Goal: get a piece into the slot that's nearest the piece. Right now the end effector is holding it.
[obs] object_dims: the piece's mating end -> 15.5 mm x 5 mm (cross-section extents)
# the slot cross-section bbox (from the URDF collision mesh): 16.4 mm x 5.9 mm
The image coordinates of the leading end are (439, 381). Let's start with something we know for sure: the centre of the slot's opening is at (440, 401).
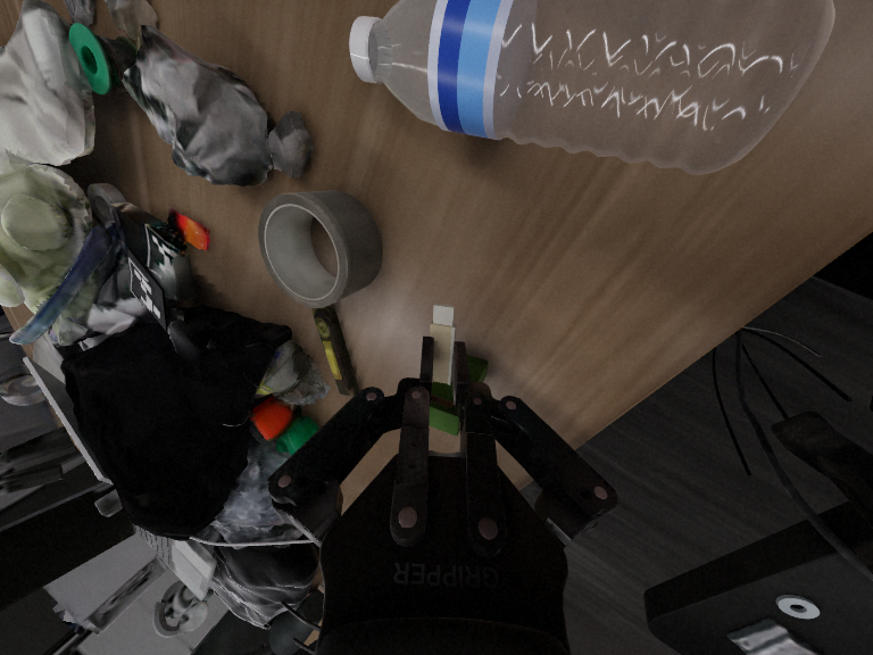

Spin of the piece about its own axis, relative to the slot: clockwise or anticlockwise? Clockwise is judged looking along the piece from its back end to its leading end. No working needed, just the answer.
Anticlockwise
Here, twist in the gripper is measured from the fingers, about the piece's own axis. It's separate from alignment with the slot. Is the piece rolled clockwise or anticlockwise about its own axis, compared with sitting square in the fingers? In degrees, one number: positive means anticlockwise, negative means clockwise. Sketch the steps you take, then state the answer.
Across its leading end, its midline runs from (428, 378) to (451, 383)
Square in the fingers, that would run from (428, 380) to (451, 381)
So it's rolled about 13° clockwise
Answer: -13
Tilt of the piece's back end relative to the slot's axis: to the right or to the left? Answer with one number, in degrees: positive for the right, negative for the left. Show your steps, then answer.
Leading end at (439, 381)
50 mm back along its center line: (443, 314)
If it were straight, that would be at (445, 313)
The difference has a component of 2.0 px to the left
At about 1.7 px/mm, that's 2.0 / 1.7 = 1.2 mm
Its back end leans asin(1.2 / 50) = 1° that way, so its leading end points to the right
Answer: -1
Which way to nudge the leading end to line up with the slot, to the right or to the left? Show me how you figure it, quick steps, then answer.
Leading end at (439, 381), slot at (440, 401)
Gap along the axis ≈ 21.1 mm
Pushed straight in, it lands at (437, 404)
Its miss has a component of 2.5 px to the left
Scale that way ≈ 1.41 px/mm
Offset = 2.5 / 1.41 = 1.8 mm
Answer: Right
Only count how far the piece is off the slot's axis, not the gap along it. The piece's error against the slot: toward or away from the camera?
Toward
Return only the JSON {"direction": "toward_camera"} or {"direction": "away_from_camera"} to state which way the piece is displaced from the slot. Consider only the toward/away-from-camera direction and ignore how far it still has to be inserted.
{"direction": "toward_camera"}
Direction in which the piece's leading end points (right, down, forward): [-0.04, 0.87, 0.49]
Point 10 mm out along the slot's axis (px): (441, 390)
